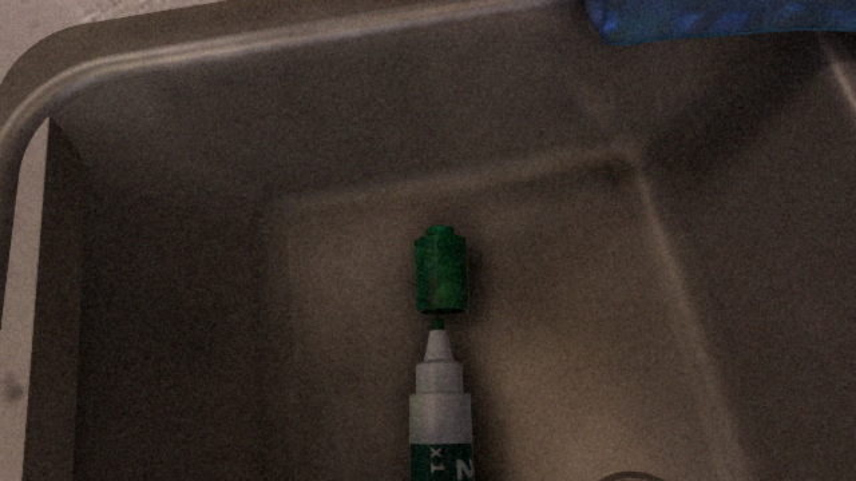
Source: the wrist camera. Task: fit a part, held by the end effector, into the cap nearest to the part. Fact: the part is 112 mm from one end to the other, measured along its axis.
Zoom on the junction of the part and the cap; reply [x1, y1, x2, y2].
[360, 260, 520, 420]
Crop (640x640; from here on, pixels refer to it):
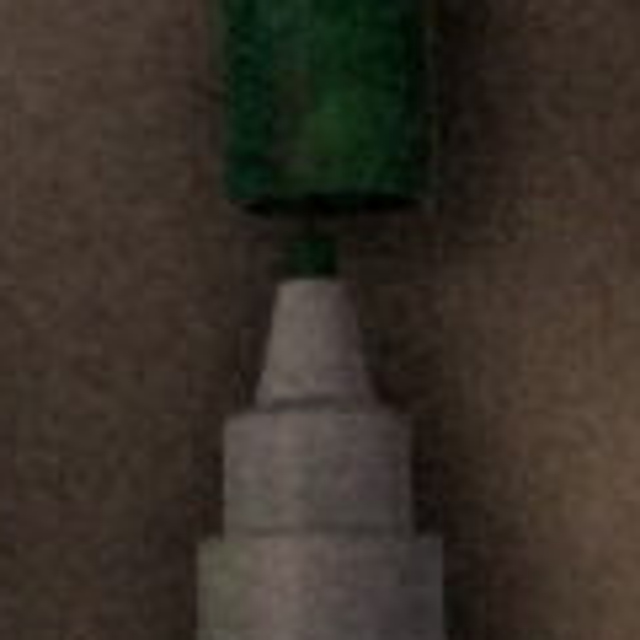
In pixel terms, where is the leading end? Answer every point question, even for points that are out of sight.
(311,236)
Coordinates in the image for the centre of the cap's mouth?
(331,205)
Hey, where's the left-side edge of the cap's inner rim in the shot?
(242,208)
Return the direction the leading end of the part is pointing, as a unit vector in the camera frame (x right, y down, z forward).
[-0.02, -0.92, 0.39]
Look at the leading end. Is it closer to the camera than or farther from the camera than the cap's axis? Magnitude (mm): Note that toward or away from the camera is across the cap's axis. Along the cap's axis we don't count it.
Hard to tell from this view: somewhere between 12.0 mm closer and 2.0 mm farther. I'd look again from closer, or from another side.
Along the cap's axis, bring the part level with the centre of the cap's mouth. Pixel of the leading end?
(310,201)
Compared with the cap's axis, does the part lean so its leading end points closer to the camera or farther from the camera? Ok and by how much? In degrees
Farther, 7 degrees
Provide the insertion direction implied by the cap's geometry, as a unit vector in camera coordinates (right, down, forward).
[-0.03, -0.96, 0.28]
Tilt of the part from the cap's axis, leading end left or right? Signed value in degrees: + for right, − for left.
0
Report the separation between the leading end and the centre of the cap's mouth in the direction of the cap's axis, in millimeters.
2.6 mm
